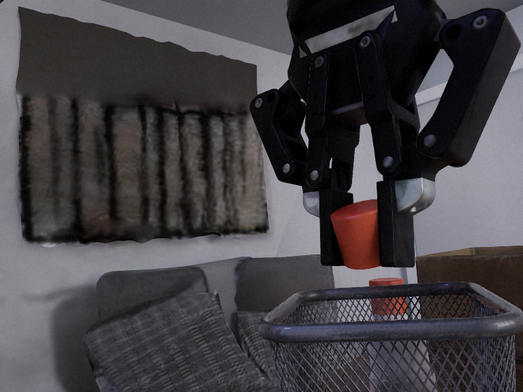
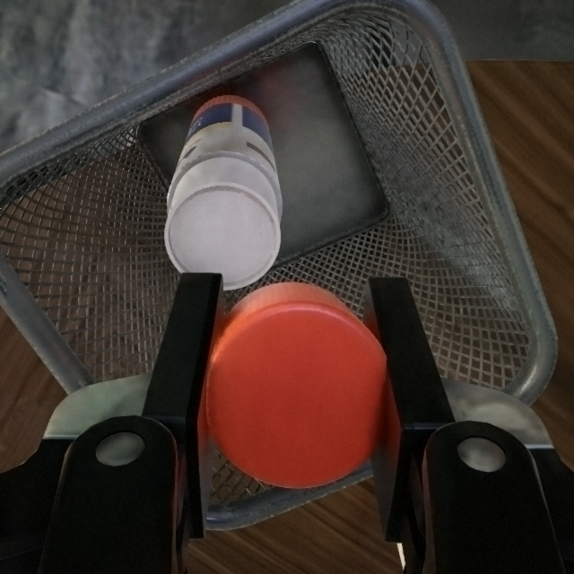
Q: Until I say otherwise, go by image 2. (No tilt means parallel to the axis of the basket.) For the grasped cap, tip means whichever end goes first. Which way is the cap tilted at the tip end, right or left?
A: Left
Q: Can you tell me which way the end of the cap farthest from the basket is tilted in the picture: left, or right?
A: Right
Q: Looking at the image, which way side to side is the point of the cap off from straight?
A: Left
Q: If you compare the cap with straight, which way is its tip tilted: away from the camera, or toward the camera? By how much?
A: Away from the camera, 20 degrees
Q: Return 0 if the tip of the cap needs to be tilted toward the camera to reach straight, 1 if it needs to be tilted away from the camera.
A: 0
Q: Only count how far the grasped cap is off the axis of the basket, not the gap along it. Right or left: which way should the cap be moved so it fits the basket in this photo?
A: left
